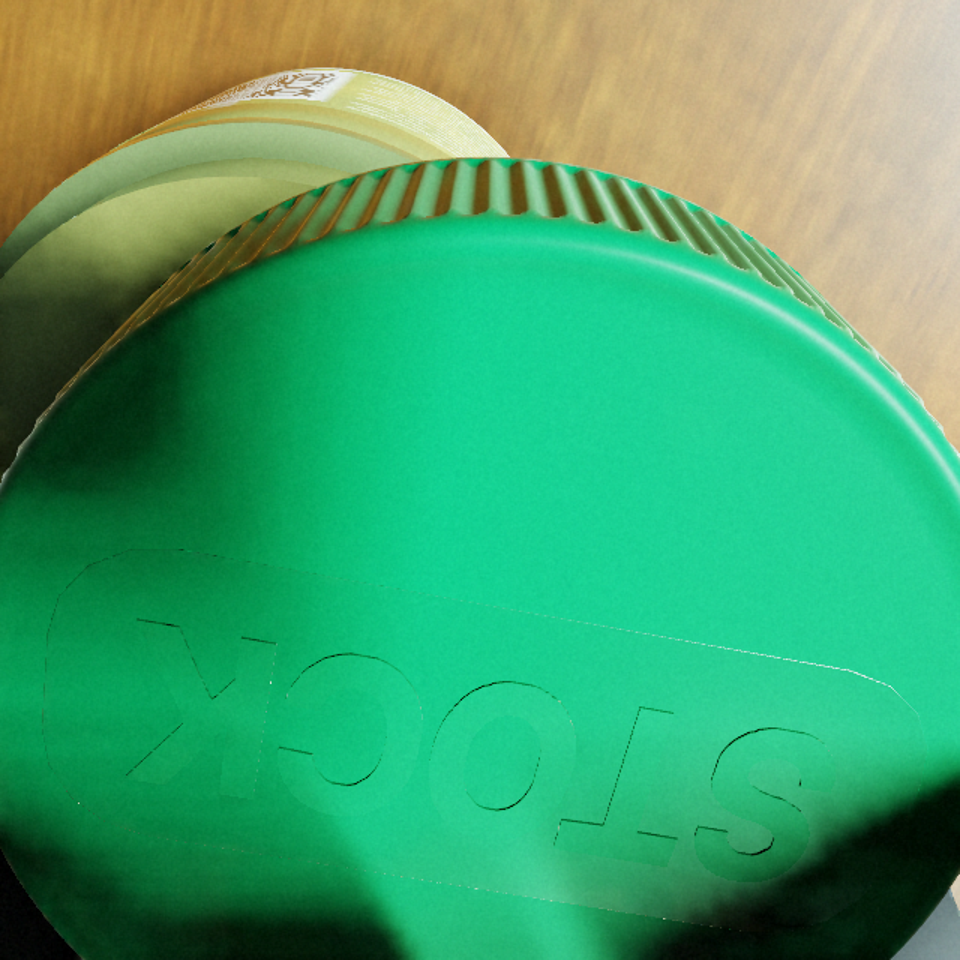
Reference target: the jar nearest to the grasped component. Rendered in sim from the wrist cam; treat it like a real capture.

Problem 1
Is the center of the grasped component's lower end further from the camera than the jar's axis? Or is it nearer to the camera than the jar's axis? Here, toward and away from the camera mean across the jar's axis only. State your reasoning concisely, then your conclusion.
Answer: Leading end at [485, 599], jar at [261, 494]
Gap along the axis ≈ 20.6 mm
Pushed straight on, it lands at [483, 486]
Its miss has a component of 49.0 px nearer to the camera
Scale that way ≈ 9.42 px/mm
Offset = 49.0 / 9.42 = 5.2 mm
Answer: nearer

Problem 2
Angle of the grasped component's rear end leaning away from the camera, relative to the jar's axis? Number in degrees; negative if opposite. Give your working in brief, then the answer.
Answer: Leading end at [485, 599]
20 mm back along its center line: [486, 758]
If it were straight, that would be at [488, 765]
The difference has a component of 6.8 px nearer to the camera
At about 13.09 px/mm, that's 6.8 / 13.09 = 0.5 mm
Its rear end leans asin(0.5 / 20) = 1° that way, so its leading end points further from the camera
Answer: -1

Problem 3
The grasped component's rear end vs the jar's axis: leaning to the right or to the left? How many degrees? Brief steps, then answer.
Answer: Leading end at [485, 599]
20 mm back along its center line: [486, 758]
If it were straight, that would be at [488, 765]
The difference has a component of 4.0 px to the left
At about 15.99 px/mm, that's 4.0 / 15.99 = 0.3 mm
Its rear end leans asin(0.3 / 20) = 1° that way, so its leading end points to the right
Answer: 1° left

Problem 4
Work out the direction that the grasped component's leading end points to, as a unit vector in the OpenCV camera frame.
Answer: [0.00, -0.39, 0.92]
